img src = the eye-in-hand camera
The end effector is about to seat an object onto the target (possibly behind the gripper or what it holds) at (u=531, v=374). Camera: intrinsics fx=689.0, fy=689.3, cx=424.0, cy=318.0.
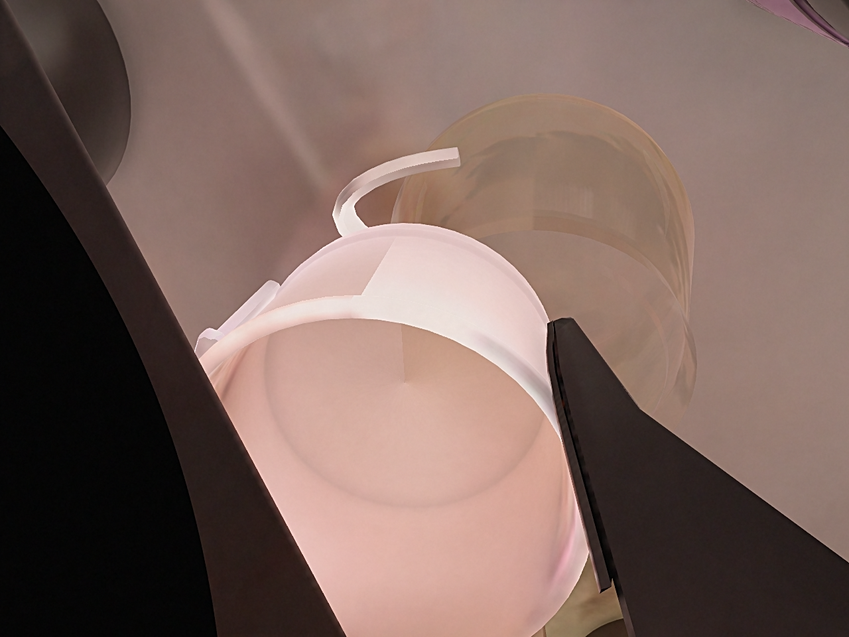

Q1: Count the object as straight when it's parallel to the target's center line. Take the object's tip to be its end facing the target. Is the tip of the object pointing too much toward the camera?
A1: No

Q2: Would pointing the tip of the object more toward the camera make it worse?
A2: No

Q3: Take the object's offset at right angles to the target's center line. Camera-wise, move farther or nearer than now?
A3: Farther

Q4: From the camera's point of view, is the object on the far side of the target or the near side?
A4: The near side

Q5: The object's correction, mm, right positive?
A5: 27.3 mm

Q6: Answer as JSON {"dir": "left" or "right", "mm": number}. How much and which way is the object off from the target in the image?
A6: {"dir": "left", "mm": 27.3}

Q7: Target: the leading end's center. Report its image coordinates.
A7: (410, 364)

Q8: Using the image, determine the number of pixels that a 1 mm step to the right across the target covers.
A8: 4.4

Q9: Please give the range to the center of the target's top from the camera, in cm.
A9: 16.2 cm

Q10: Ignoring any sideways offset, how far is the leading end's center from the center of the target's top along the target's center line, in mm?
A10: 10.2 mm

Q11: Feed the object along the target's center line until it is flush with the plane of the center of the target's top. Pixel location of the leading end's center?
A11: (417, 339)

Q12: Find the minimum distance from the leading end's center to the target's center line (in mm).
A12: 27.6
